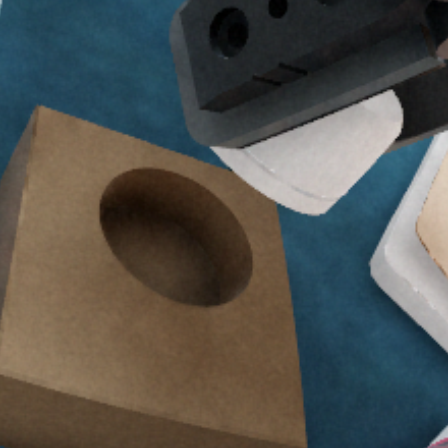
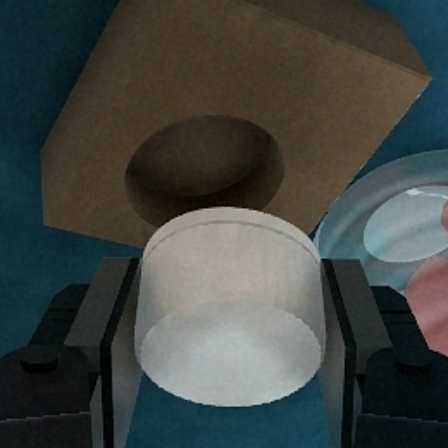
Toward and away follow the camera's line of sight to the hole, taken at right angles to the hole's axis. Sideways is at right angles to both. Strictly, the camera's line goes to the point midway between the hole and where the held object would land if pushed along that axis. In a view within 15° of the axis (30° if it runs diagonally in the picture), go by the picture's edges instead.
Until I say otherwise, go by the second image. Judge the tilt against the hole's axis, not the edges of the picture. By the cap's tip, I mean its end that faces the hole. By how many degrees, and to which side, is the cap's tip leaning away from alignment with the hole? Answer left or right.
11 degrees, right
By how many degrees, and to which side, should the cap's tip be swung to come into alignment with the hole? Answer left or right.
11 degrees, left
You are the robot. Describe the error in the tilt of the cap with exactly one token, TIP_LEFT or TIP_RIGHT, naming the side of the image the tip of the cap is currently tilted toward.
TIP_RIGHT
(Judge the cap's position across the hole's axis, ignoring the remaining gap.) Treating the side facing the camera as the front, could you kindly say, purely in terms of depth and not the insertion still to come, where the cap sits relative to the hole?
In front of it
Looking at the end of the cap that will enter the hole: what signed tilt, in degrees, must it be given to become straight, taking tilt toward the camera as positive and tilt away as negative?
2°
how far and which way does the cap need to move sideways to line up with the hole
0.6 mm left
